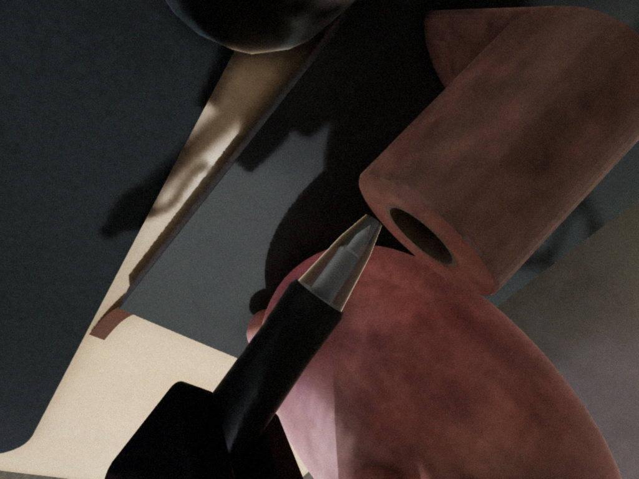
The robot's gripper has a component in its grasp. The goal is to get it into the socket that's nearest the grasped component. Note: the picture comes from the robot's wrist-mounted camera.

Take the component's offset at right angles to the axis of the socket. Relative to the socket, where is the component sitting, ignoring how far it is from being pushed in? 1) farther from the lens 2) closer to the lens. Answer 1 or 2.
2
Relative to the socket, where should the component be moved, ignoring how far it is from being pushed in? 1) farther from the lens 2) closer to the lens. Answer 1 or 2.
1
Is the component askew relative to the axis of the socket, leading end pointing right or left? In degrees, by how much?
Left, 9 degrees
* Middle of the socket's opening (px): x=419, y=236
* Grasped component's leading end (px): x=373, y=220
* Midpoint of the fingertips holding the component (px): x=197, y=441
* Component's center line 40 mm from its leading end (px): x=243, y=401
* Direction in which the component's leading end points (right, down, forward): [0.58, -0.81, 0.05]
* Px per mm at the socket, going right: 5.2
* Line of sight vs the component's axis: 79 degrees
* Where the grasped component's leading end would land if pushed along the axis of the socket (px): x=392, y=201
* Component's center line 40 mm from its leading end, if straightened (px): x=217, y=380
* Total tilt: 9 degrees
